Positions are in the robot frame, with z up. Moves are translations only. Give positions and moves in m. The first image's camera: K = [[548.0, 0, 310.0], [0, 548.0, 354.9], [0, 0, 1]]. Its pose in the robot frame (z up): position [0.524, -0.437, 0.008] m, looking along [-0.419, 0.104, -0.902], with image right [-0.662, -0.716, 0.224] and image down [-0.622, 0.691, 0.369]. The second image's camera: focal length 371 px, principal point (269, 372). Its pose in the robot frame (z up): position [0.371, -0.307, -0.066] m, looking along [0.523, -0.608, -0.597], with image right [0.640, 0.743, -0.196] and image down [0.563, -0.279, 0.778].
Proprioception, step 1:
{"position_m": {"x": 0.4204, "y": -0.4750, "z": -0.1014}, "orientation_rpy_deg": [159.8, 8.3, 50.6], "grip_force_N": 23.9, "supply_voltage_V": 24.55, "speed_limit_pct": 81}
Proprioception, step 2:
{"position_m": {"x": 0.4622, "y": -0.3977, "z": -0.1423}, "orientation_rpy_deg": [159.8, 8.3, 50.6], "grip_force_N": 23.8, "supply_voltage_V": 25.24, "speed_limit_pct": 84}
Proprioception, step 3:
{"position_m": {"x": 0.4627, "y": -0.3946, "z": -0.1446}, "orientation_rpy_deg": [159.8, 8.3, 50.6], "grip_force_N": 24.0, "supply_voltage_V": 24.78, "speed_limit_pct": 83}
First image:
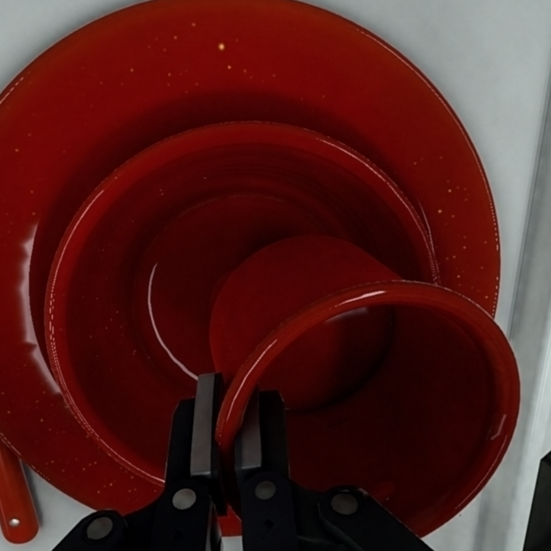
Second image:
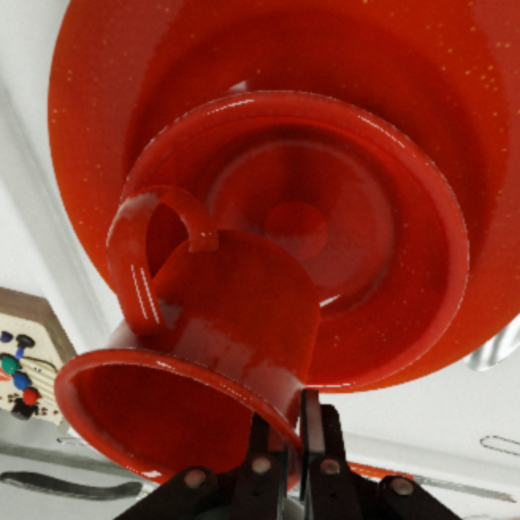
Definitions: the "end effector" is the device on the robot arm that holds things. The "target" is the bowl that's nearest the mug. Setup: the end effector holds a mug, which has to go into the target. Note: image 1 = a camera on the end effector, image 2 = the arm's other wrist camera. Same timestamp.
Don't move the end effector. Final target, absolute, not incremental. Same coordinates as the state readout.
{"x": 0.4627, "y": -0.3946, "z": -0.1446}

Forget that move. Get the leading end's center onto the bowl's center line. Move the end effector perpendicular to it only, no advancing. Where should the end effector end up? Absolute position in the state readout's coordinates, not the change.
{"x": 0.4726, "y": -0.3787, "z": -0.1446}

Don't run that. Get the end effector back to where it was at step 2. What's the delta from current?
{"x": -0.0005, "y": -0.0031, "z": 0.0023}
